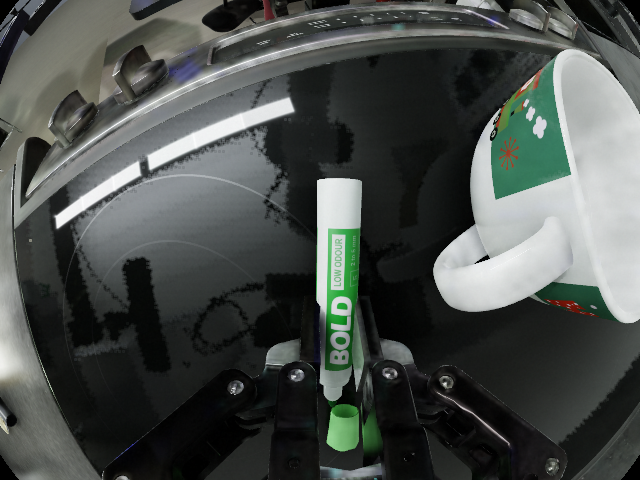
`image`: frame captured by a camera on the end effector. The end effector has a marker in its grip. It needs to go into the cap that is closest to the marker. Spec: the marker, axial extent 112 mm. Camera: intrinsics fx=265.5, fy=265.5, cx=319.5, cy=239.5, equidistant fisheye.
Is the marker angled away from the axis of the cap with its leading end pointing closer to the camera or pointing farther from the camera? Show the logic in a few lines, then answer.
If it were straight, the marker would be seen about 57° from end-on
It's seen about 48° from end-on
Its back end leans 57 - 48 = 9° closer to the camera, so its leading end points farther from the camera
Final answer: Farther

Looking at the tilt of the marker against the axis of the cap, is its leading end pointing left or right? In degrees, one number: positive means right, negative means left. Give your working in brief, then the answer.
Leading end at (332, 406)
50 mm back along its center line: (335, 323)
If it were straight, that would be at (334, 317)
The difference has a component of 1.5 px right
At about 2.16 px/mm, that's 1.5 / 2.16 = 0.7 mm
Its back end leans asin(0.7 / 50) = 1° that way, so its leading end points left
Final answer: -1

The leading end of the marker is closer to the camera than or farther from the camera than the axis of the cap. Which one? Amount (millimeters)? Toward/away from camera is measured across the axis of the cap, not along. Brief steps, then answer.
Leading end at (332, 406), cap at (344, 410)
Gap along the axis ≈ 5.5 mm
Pushed straight in, it lands at (331, 414)
Its miss has a component of 4.1 px closer to the camera
Scale that way ≈ 0.97 px/mm
Offset = 4.1 / 0.97 = 4.2 mm
Final answer: 4.2 mm closer
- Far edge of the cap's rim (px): (345, 404)
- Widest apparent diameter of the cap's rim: 25 px
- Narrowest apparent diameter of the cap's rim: 13 px
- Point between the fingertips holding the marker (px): (335, 312)
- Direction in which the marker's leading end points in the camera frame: [-0.02, 0.99, 0.11]
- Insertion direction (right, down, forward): [-0.02, 1.00, -0.05]
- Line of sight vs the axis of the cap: 56°
